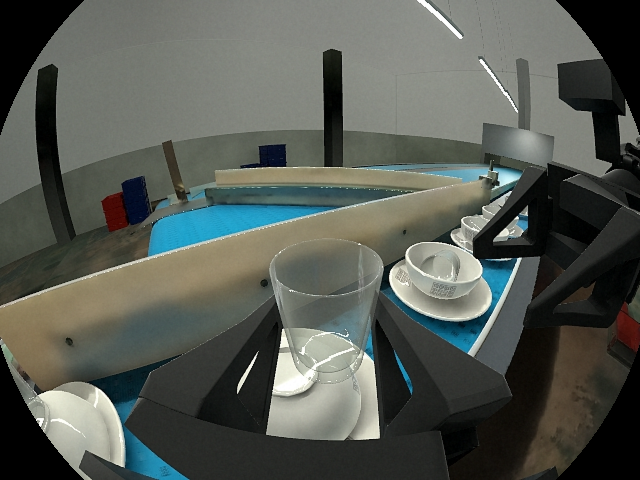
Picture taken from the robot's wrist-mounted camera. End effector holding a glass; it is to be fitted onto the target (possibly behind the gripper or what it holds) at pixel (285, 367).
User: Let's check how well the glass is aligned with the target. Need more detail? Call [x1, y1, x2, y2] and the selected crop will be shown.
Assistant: [210, 210, 480, 480]
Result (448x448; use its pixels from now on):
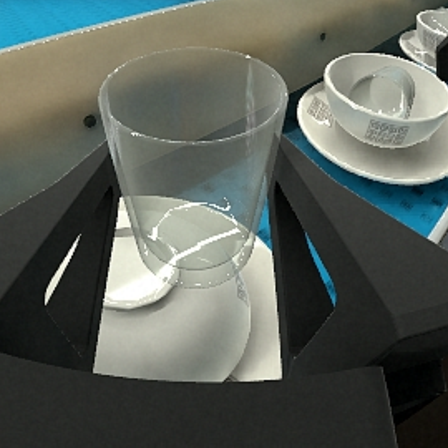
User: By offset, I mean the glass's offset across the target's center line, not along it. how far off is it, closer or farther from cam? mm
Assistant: closer, 11 mm
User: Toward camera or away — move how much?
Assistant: 11 mm away from the camera.
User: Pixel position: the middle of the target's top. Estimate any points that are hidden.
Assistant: (125, 262)
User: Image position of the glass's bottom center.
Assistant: (195, 244)
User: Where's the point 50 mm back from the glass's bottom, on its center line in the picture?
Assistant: (194, 137)
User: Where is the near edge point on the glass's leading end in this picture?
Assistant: (204, 290)
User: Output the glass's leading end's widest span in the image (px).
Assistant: 110 px
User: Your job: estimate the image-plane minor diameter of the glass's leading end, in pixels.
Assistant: 85 px
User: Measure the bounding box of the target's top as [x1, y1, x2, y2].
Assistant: [72, 221, 180, 308]
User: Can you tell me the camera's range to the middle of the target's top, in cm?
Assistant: 16.9 cm
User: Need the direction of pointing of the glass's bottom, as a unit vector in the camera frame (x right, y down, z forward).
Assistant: [0.03, 0.91, 0.42]
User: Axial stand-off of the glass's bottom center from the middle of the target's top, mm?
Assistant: 24 mm
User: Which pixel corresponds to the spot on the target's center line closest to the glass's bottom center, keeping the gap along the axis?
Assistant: (118, 228)
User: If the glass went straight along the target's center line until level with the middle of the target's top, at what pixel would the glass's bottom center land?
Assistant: (194, 277)
